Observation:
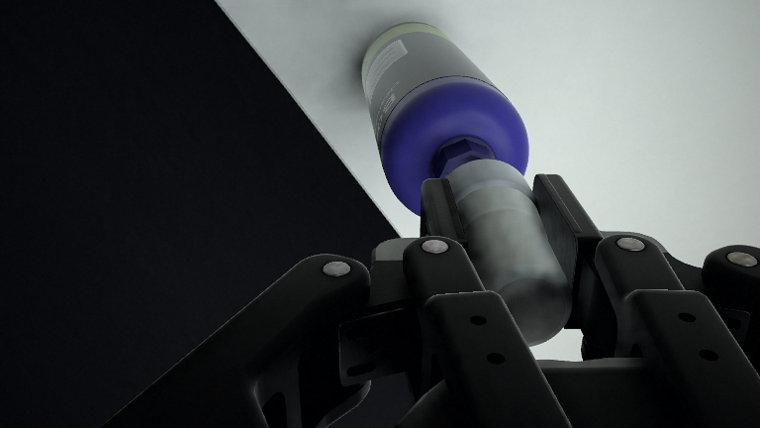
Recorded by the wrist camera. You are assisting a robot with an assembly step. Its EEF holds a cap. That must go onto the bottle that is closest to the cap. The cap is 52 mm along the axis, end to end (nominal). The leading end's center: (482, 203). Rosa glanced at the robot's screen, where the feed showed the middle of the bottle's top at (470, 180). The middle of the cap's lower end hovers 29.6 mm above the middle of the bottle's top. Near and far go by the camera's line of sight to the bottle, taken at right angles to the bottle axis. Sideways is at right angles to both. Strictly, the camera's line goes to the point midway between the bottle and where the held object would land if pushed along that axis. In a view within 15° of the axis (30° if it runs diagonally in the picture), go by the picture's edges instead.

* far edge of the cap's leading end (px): (502, 240)
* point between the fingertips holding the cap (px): (487, 211)
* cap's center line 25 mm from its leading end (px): (500, 248)
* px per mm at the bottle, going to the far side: 3.0
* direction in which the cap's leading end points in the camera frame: [-0.03, -0.42, 0.91]
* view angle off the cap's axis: 26 degrees
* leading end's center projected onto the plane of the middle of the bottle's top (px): (461, 164)
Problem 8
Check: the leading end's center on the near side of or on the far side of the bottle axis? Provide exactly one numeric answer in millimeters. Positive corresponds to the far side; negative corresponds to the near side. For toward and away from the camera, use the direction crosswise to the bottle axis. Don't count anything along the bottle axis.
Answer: -6.2
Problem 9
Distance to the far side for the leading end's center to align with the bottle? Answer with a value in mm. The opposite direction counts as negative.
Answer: 6.2
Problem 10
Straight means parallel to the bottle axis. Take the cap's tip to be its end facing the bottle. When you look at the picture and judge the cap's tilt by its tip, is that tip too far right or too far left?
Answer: The tip is too far right.
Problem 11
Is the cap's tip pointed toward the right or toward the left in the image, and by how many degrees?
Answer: Toward the right, 3°
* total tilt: 3 degrees
